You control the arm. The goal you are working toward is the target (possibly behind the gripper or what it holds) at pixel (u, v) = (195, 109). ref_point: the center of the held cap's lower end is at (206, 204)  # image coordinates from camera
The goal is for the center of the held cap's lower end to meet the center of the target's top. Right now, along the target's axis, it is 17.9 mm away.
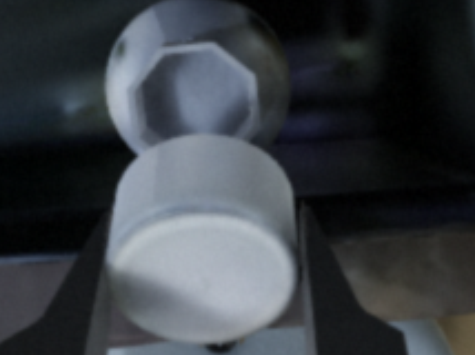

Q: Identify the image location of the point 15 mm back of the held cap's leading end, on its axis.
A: (206, 265)
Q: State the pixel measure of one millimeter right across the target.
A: 5.1
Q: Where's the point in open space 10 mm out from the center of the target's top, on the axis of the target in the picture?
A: (193, 117)
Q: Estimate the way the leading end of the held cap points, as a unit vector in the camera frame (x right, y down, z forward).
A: [-0.06, -0.56, 0.82]
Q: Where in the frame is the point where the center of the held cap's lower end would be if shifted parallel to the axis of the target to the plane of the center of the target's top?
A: (207, 181)
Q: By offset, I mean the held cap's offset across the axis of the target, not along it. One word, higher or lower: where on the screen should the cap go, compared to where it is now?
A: higher
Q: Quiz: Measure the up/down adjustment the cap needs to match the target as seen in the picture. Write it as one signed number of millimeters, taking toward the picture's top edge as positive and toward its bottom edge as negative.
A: +14.6 mm
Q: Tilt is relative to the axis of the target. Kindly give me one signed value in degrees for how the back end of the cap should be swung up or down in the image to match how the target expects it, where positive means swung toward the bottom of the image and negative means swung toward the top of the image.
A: -28°
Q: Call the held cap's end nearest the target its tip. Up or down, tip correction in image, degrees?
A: Down 28°
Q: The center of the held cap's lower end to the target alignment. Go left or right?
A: left
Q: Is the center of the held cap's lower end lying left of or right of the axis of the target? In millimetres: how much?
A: right, 2.3 mm
